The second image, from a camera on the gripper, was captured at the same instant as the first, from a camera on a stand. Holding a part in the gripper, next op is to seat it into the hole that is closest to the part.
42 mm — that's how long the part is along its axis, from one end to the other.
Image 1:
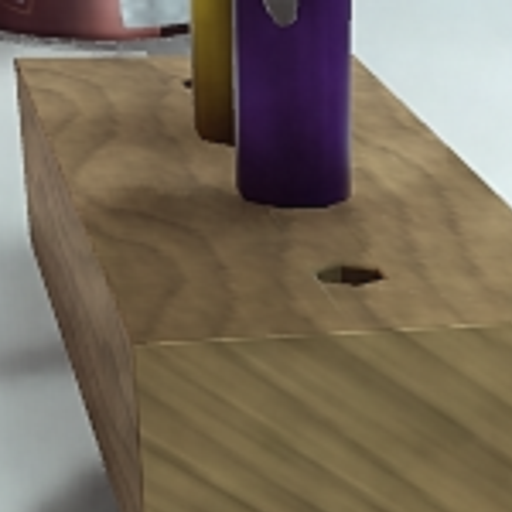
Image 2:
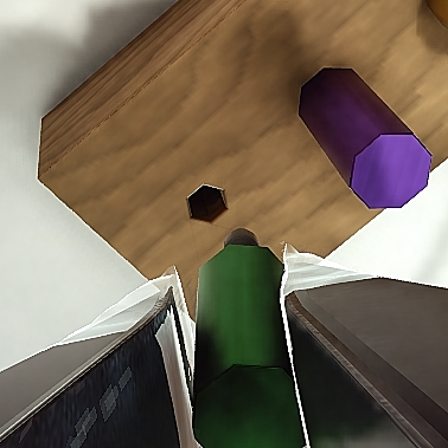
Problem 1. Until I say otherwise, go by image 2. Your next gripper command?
Swing the part's rear end 6.4° to the right and 8.2° away from the viewer, pivoting on its leading end. Move the part 3 mm to the left and 6 mm away from the viewer. Then push it straight in.
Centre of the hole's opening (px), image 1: (349, 273)
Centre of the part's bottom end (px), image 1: (285, 24)
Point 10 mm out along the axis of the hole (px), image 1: (348, 166)
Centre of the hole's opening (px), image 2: (207, 204)
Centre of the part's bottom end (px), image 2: (240, 232)
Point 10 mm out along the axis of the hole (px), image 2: (216, 235)
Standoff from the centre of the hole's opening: 22 mm
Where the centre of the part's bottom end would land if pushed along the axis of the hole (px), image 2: (216, 164)
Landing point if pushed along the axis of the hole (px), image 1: (291, 257)
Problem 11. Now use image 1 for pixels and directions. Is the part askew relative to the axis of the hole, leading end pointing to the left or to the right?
Right
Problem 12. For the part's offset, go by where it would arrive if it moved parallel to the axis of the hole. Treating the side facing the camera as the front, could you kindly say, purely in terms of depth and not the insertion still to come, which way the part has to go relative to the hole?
Toward the front
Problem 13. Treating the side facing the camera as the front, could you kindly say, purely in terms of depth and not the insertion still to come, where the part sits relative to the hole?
Behind it
